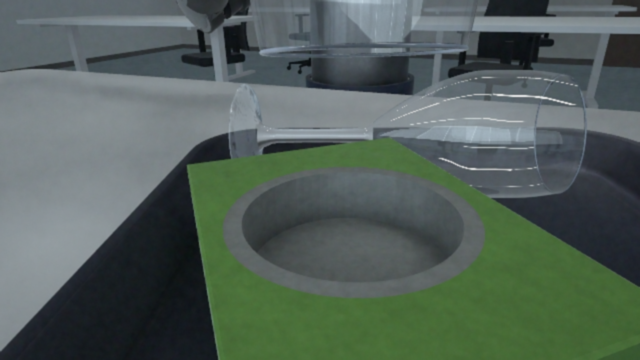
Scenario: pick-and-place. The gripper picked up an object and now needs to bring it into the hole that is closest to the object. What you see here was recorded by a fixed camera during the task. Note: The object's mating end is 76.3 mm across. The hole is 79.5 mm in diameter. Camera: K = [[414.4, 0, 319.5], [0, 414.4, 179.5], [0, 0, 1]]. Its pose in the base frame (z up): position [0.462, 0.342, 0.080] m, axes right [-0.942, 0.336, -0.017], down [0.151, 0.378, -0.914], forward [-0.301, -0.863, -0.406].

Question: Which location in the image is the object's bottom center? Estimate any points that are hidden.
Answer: (361, 54)

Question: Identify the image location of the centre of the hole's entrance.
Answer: (350, 214)

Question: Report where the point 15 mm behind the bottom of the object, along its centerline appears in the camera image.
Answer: (361, 8)

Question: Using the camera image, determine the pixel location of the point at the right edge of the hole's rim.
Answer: (461, 217)

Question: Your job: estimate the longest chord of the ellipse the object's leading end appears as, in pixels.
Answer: 208 px

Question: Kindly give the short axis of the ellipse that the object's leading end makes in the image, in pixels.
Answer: 8 px

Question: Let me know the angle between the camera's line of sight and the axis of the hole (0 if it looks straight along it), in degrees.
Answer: 61.3 degrees

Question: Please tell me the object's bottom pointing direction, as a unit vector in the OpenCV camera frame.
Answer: [0.01, 0.97, 0.26]

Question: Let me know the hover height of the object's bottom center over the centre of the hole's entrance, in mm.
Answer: 55 mm

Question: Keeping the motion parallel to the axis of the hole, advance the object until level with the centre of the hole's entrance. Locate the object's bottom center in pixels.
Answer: (358, 193)

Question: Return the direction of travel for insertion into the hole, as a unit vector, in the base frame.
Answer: [0.00, 0.00, -1.00]

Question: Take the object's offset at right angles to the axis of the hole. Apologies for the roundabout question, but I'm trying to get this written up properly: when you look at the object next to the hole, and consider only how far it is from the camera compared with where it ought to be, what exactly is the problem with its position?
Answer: It's too far from the camera

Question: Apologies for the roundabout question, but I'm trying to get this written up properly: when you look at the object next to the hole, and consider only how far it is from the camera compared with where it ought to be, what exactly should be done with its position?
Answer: Move it closer to the camera

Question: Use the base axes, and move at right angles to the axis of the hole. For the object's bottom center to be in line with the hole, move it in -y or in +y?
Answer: +y

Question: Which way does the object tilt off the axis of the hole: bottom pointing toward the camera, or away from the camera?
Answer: Toward

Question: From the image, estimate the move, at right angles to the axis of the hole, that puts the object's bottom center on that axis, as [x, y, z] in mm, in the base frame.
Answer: [9.7, 14.9, 0.0]

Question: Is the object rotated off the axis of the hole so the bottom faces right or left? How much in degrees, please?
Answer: Right, 0.6 degrees
